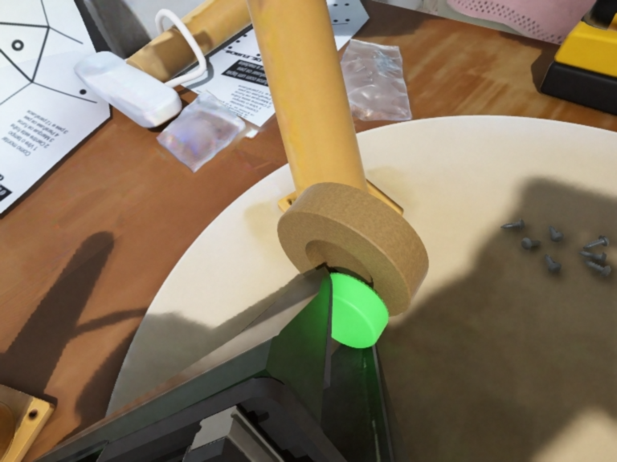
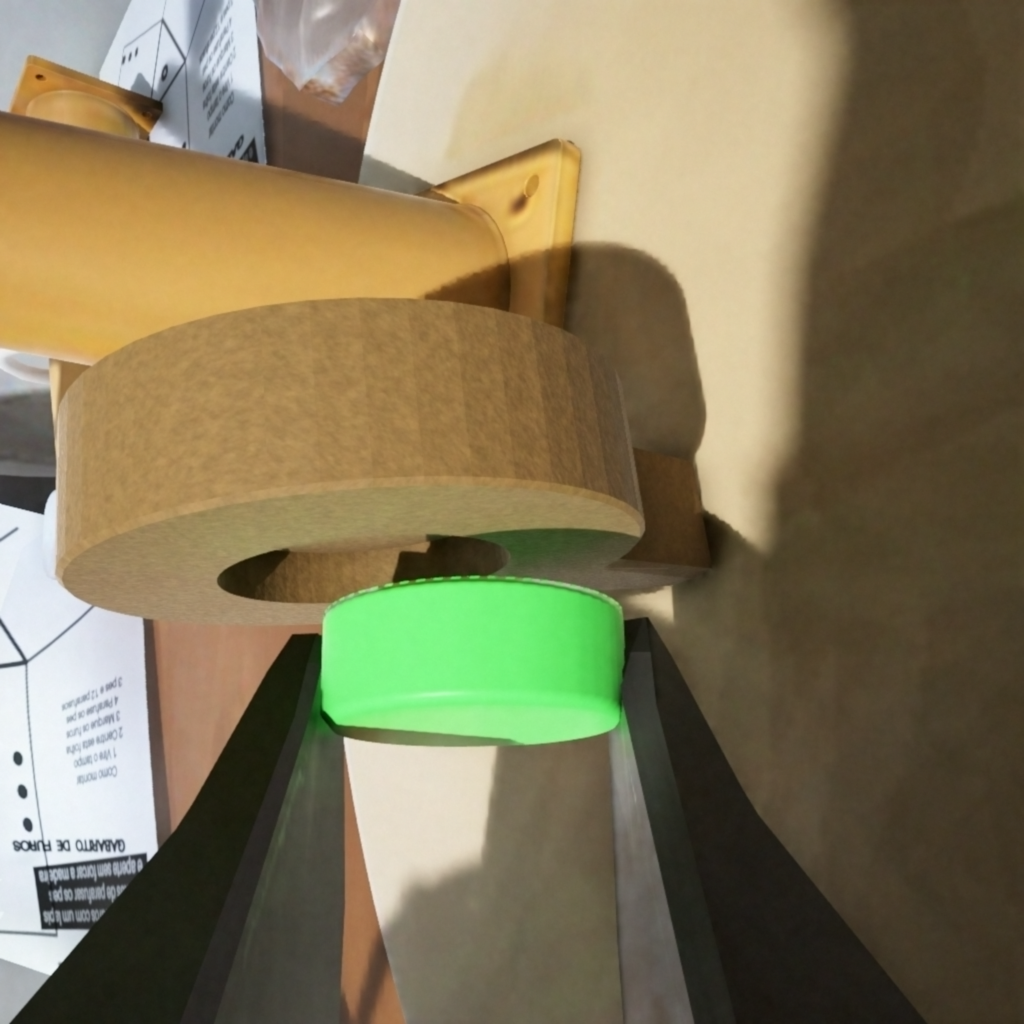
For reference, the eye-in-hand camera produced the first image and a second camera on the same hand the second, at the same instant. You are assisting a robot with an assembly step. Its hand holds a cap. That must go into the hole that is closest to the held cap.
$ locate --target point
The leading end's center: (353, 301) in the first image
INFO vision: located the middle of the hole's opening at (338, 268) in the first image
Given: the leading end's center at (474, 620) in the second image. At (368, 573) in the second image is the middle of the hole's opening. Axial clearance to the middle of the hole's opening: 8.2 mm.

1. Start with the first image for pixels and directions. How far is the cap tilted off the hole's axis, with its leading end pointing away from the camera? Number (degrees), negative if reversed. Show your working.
Leading end at (353, 301)
10 mm back along its center line: (341, 319)
If it were straight, that would be at (340, 320)
The difference has a component of 1.2 px towards the camera
At about 0.85 px/mm, that's 1.2 / 0.85 = 1.4 mm
Its back end leans asin(1.4 / 10) = 8° that way, so its leading end points away from the camera
Final answer: +8
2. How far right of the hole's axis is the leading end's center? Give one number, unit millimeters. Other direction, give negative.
+13.3
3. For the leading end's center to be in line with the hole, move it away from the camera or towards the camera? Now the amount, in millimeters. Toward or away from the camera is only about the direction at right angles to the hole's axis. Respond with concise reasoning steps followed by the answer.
The first image: leading end at (353, 301), hole at (338, 268)
The second image: leading end at (474, 620), hole at (368, 573)
Let g be the gap along the axis, d the offset away from the first image's camera, and s the offset to the right in the first image
s ≈ 13.3 mm
In the first image it looks 8.0 mm out along the axis: 0.9 g + 0.44 d - 0.02 s = 8.0
In the second image it looks 11.3 mm across the axis (right is positive): 0.68 d + 0.74 s = 11.3
Solving: g = 8.1 mm, d = 2.1 mm
Final answer: towards, 2.1 mm
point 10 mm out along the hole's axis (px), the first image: (326, 285)
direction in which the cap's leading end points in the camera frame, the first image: [0.55, -0.61, 0.58]
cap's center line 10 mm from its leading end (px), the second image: (475, 711)
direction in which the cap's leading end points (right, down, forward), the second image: [-0.02, -0.93, 0.37]
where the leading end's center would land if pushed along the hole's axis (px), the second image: (466, 550)
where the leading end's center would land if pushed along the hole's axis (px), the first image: (362, 287)
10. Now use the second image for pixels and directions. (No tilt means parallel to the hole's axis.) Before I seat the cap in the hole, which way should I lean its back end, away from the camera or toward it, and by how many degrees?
Away from the camera, by 5 degrees.
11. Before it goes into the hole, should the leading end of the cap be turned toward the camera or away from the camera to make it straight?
toward
